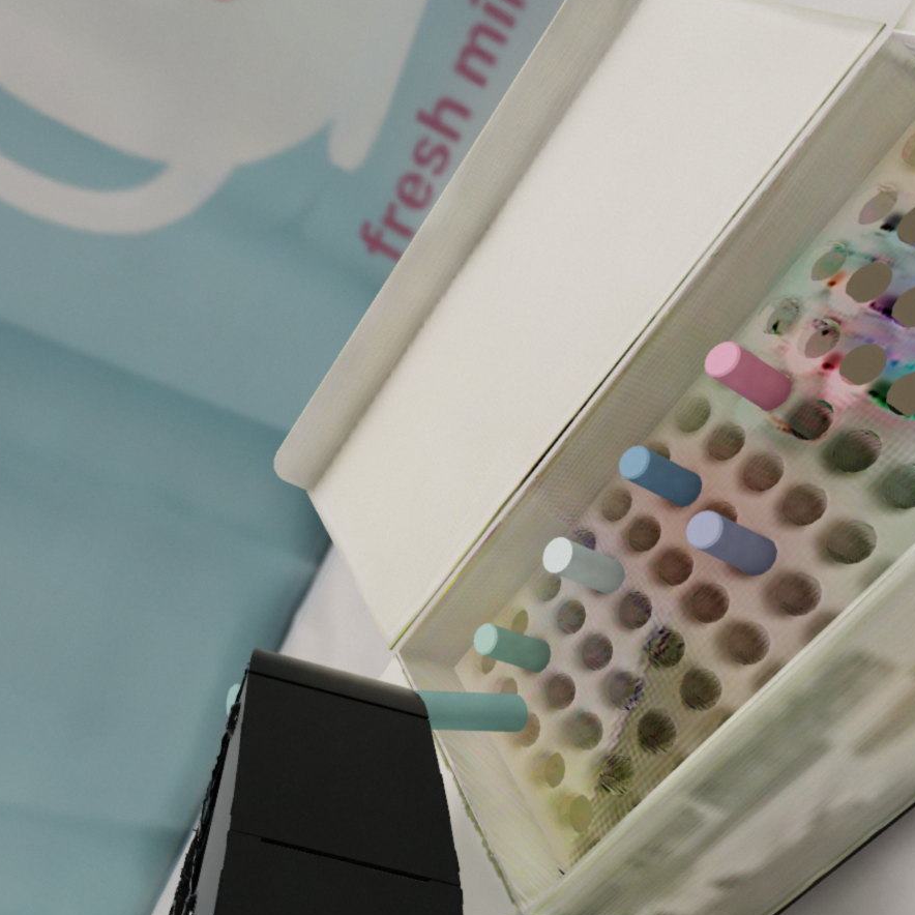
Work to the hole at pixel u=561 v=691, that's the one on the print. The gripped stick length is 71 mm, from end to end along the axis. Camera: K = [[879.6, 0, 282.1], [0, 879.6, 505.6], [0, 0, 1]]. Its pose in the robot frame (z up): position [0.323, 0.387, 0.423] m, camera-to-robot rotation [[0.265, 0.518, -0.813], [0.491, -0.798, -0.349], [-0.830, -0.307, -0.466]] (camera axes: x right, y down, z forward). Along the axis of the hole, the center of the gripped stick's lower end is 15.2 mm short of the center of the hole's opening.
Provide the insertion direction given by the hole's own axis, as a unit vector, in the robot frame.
[0.00, 0.00, -1.00]

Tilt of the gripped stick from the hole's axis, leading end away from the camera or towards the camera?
Towards

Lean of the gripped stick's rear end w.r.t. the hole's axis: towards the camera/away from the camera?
Away

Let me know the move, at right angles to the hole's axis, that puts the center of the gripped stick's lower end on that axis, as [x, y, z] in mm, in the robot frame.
[-6.0, 5.5, 0.0]

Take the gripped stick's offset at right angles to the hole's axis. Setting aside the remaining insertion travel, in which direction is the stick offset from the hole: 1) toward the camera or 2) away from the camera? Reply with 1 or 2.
1

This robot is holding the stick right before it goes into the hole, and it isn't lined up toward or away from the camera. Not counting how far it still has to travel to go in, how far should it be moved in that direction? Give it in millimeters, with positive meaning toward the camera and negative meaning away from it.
-2 mm

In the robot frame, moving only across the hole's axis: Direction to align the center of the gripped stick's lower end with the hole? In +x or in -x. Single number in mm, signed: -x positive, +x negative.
6
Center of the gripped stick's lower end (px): (515,712)
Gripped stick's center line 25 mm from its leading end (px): (425,710)
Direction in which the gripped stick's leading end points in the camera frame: [0.90, 0.12, 0.42]
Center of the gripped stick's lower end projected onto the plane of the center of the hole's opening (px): (560,725)
